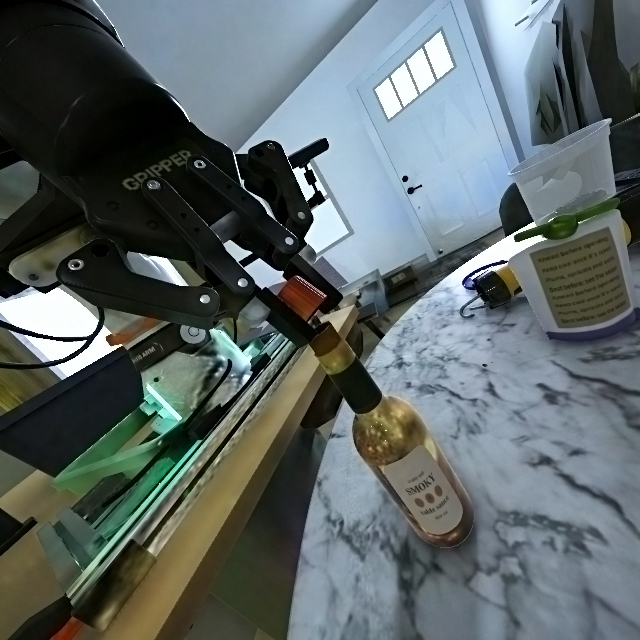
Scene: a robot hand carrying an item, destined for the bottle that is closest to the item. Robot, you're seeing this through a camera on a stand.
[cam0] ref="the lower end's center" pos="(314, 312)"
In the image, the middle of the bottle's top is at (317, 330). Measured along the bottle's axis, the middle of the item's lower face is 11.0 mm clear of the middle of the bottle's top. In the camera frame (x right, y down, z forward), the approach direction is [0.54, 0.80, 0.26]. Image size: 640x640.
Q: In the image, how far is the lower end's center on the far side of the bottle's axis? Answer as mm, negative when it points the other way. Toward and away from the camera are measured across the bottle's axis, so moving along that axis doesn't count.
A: -4.0

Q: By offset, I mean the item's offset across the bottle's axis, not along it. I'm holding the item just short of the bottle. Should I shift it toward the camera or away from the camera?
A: I should shift it away from the camera.

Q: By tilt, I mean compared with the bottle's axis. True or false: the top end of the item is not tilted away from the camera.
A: False

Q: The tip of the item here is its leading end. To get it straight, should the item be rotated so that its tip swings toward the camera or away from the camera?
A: Away from the camera
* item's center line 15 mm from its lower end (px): (294, 295)
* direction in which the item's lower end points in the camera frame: [0.78, 0.63, -0.03]
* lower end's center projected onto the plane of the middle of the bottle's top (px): (324, 327)
